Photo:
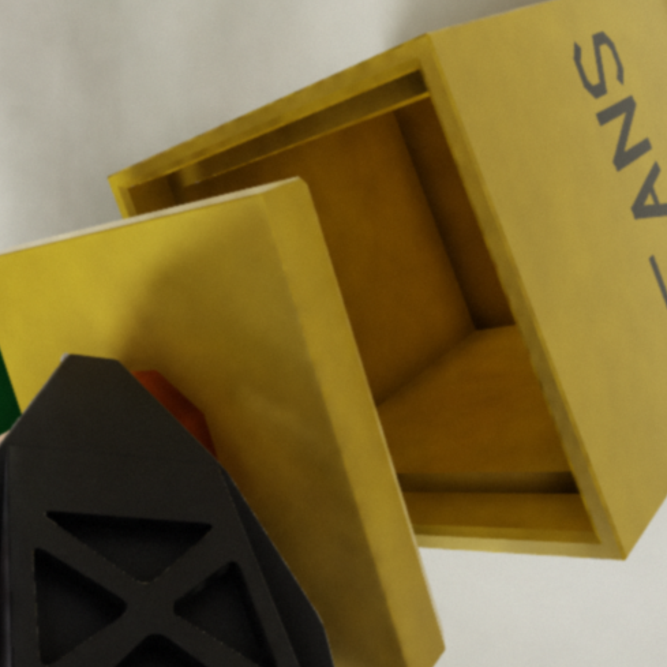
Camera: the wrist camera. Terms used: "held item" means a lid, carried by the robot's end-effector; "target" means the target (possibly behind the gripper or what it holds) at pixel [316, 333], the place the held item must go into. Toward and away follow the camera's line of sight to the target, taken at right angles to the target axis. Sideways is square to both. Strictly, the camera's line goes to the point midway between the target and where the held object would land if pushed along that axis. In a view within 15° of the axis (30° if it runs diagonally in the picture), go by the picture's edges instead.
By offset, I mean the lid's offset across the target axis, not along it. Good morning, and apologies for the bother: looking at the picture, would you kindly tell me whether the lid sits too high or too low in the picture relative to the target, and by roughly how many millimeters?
Too low, by 1 mm

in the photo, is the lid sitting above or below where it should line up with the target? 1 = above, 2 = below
2

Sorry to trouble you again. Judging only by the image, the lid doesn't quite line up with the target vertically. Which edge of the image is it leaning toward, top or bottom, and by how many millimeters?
Bottom, 1 mm

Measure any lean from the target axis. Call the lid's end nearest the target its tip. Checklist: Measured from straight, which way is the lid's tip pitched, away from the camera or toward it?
The tip is pitched 3° away from the camera.

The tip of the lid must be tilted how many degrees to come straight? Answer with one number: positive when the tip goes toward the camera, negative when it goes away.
+3°

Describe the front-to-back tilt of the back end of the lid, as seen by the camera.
Leaning toward the camera

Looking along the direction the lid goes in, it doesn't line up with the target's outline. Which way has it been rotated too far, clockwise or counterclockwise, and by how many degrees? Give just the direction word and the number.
clockwise 5

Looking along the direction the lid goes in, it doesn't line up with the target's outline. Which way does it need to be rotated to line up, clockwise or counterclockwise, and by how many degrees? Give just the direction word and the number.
counterclockwise 5

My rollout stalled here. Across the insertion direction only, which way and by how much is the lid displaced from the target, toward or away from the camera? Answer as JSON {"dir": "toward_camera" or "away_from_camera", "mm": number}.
{"dir": "away_from_camera", "mm": 8}

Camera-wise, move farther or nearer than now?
Nearer

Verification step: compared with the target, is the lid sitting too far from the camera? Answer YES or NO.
YES
